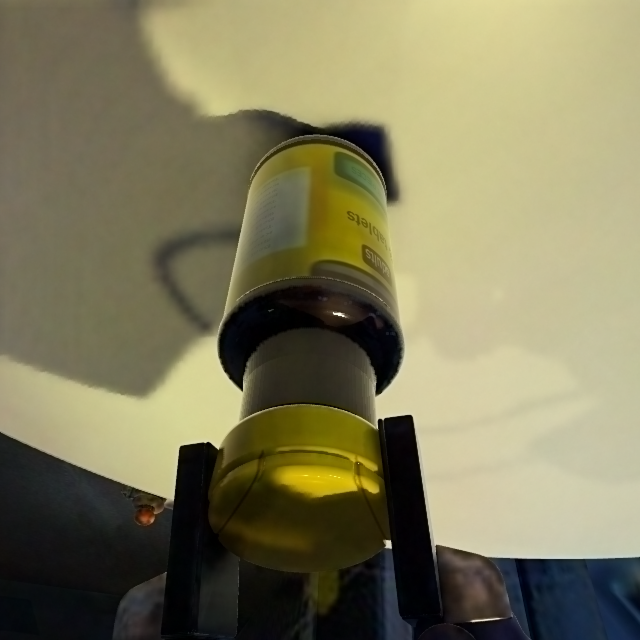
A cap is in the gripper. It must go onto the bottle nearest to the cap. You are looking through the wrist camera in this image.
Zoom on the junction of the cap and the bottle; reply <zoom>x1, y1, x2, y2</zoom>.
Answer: <zoom>190, 310, 430, 550</zoom>
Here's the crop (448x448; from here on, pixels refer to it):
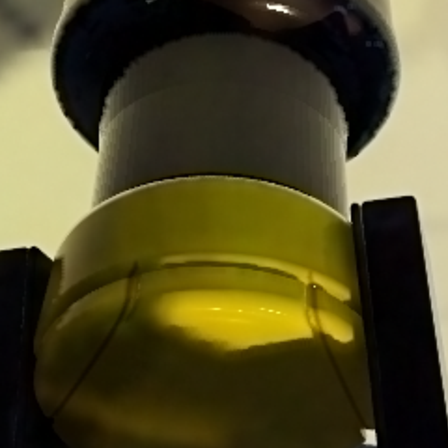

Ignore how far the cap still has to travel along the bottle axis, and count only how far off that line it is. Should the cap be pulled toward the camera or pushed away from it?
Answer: pulled

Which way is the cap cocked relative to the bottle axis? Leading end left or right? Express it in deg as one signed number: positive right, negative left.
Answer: -0.9

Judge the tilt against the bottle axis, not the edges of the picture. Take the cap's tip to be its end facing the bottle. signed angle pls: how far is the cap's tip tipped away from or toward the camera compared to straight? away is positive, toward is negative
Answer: +7.3°

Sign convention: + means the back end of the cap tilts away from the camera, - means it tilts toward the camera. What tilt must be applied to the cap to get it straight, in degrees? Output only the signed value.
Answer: +7.3

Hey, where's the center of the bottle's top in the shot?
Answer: (218, 252)

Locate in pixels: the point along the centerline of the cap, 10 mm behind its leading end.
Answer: (213, 359)

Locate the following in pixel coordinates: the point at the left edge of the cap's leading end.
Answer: (52, 281)

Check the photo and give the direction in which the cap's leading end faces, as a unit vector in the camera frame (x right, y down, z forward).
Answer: [0.01, -0.62, 0.78]

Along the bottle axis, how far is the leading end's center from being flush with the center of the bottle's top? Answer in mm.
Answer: 4 mm

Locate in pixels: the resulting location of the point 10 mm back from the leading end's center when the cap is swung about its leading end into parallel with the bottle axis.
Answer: (211, 365)

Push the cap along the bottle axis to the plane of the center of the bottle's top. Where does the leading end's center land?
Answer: (217, 261)

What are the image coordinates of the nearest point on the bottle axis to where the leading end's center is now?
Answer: (216, 279)
